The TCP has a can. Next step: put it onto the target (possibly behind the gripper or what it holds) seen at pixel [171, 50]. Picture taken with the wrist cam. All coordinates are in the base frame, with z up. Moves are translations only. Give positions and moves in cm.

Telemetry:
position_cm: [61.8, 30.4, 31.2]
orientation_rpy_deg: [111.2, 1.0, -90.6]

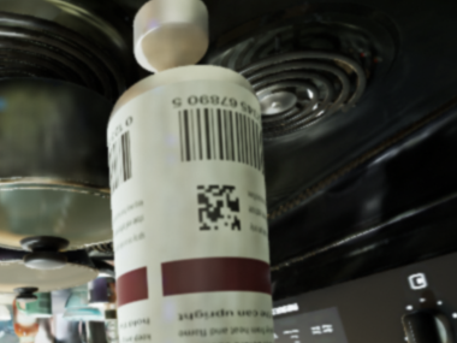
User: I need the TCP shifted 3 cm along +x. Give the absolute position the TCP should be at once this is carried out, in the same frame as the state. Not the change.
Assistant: [64.8, 30.4, 31.2]
